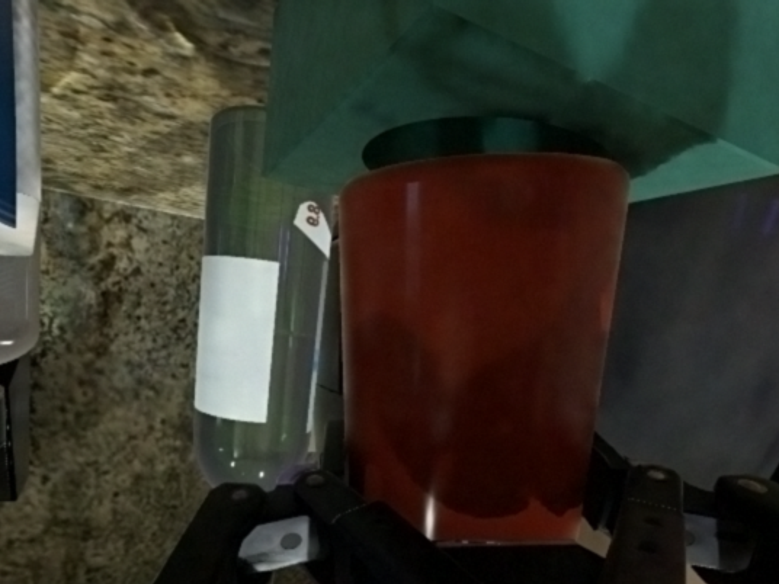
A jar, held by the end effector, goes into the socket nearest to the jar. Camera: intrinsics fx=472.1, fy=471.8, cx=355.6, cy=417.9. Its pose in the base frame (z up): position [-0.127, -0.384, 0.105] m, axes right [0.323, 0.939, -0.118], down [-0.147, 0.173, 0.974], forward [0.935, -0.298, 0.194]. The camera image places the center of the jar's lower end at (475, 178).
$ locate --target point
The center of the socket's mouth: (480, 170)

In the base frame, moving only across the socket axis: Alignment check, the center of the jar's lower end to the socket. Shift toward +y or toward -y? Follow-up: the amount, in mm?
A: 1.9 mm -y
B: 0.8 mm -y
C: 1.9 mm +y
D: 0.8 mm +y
A
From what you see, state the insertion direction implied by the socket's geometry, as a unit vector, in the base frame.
[0.00, 0.00, -1.00]
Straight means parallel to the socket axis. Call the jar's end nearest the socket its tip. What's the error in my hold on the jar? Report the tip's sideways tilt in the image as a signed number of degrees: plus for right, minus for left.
-6°
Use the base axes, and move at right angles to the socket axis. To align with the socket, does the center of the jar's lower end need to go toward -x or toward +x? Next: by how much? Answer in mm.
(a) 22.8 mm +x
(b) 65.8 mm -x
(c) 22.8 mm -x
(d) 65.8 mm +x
a
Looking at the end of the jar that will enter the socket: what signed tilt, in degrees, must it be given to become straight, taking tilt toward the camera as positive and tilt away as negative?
-9°
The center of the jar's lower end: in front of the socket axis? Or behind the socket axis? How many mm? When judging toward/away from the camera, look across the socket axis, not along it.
22.9 mm in front
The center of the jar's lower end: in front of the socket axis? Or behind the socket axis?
In front
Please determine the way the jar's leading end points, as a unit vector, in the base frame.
[-0.17, -0.09, -0.98]
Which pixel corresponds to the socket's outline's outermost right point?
(608, 178)
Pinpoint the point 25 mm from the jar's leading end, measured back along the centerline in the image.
(470, 278)
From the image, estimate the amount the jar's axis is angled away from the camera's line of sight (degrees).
82
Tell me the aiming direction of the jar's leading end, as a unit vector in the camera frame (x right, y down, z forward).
[-0.02, -0.95, -0.32]
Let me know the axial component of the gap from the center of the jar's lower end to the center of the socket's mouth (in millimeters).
9.1
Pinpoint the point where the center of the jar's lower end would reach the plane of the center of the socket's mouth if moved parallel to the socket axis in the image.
(481, 140)
